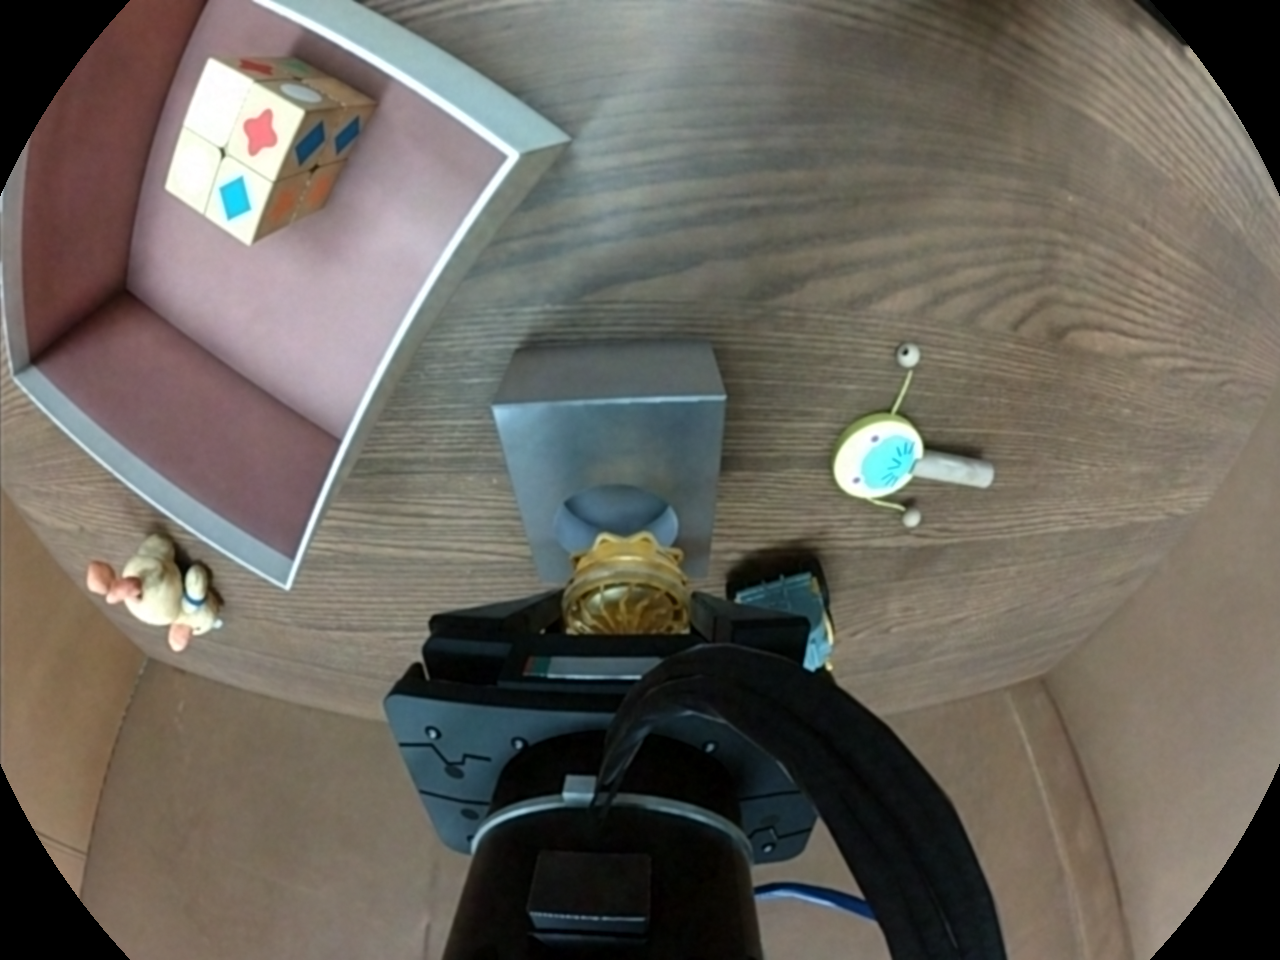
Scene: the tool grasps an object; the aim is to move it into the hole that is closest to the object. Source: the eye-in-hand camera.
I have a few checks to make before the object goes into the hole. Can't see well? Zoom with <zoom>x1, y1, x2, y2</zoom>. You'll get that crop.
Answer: <zoom>480, 440, 740, 700</zoom>
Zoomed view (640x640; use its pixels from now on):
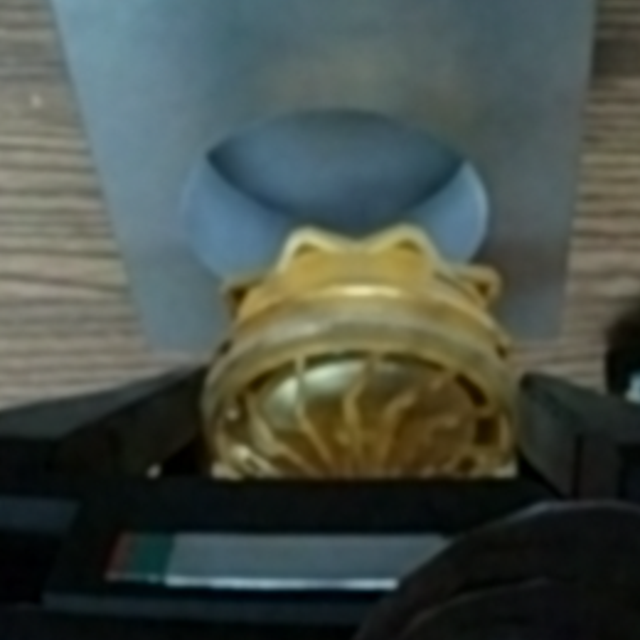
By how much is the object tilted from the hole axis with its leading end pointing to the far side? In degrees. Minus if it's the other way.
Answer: +5
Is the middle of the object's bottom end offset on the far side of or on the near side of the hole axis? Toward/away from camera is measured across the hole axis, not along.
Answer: far side
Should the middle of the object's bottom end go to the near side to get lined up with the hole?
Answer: yes
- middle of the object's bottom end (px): (364, 329)
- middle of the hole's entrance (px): (334, 221)
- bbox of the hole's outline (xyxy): [181, 108, 486, 314]
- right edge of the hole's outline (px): (487, 223)
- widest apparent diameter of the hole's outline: 305 px
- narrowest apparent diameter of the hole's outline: 205 px
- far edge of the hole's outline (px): (334, 314)
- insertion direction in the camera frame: [-0.01, -0.67, 0.74]
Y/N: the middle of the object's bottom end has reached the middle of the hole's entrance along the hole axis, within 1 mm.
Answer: no
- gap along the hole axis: 16.0 mm
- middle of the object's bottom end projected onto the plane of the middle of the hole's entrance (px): (364, 257)
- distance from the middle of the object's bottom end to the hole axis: 11.1 mm
